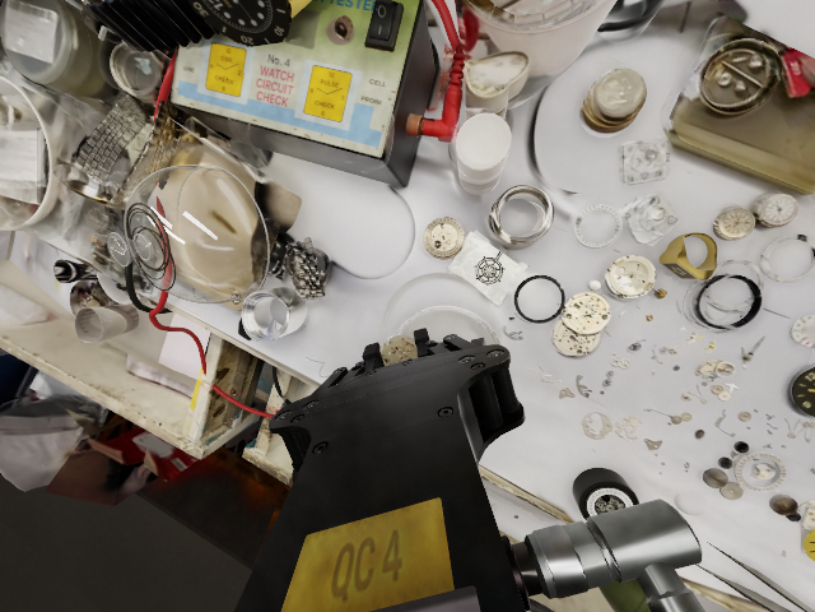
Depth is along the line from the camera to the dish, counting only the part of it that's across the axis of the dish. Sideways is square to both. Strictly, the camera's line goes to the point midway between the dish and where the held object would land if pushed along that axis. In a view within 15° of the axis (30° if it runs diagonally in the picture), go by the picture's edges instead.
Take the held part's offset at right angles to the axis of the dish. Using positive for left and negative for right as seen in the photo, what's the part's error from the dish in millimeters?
+25 mm
